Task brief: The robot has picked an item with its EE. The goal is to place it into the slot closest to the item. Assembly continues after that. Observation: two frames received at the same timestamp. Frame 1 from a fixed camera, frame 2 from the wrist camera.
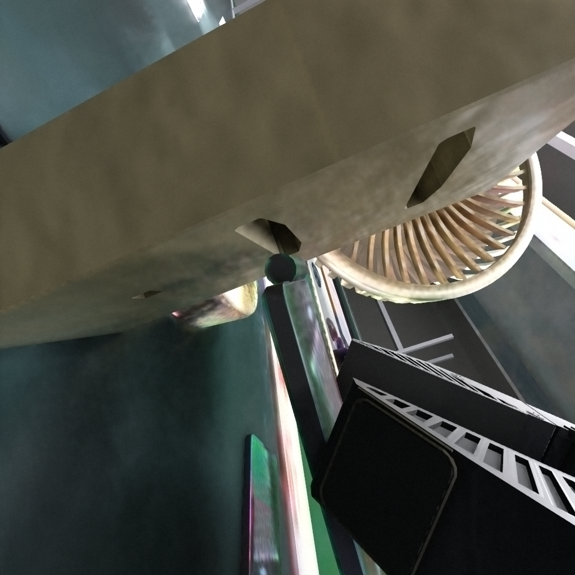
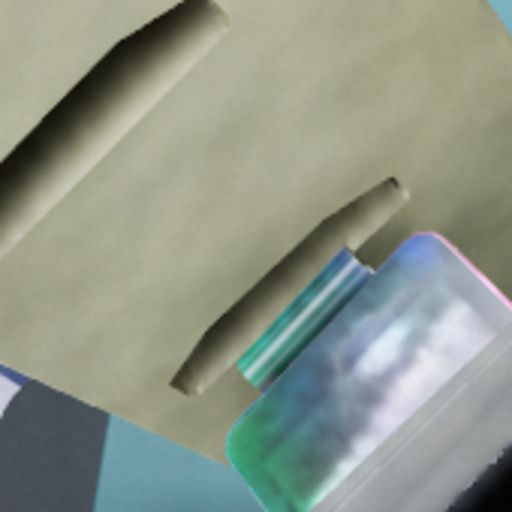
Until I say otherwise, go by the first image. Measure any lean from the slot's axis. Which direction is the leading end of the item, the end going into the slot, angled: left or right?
right
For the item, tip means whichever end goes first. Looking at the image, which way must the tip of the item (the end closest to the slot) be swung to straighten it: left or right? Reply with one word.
left
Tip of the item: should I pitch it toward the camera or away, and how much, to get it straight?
Away, 6°
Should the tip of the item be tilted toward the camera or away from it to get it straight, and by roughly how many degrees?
Away from the camera, 6°
